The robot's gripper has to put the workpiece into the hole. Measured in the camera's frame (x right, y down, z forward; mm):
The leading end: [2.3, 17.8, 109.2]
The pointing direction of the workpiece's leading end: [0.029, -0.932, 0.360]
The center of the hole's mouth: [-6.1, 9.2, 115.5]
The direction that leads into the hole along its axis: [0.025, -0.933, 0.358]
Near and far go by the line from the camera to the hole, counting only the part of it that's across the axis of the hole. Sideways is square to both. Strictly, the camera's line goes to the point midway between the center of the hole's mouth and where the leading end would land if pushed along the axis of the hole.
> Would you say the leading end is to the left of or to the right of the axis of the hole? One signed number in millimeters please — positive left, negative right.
-8.6
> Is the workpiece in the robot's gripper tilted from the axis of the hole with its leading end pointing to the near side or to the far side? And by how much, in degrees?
far side, 0.1°
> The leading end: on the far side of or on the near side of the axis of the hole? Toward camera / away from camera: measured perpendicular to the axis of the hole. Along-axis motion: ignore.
near side
